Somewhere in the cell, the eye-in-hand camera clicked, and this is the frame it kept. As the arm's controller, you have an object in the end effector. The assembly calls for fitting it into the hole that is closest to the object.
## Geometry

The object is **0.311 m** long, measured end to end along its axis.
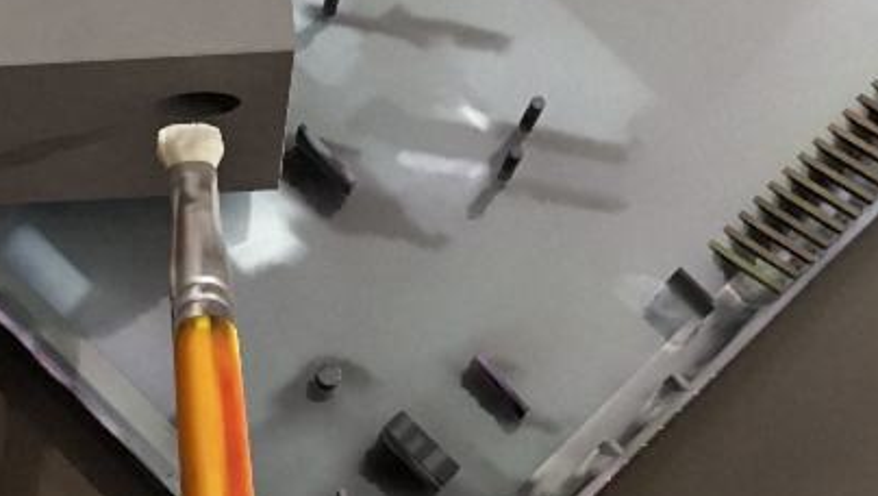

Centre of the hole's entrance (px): (197, 104)
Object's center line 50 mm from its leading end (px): (207, 367)
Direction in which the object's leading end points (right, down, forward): [-0.01, -0.78, 0.63]
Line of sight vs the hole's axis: 57.2°
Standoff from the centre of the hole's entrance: 4.5 mm
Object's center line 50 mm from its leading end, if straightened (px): (210, 431)
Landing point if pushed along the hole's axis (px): (186, 99)
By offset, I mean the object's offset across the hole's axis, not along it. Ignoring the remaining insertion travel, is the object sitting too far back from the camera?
No.
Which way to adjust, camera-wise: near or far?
Far.
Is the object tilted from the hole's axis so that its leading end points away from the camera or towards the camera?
Away
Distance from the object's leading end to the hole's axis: 2.3 mm
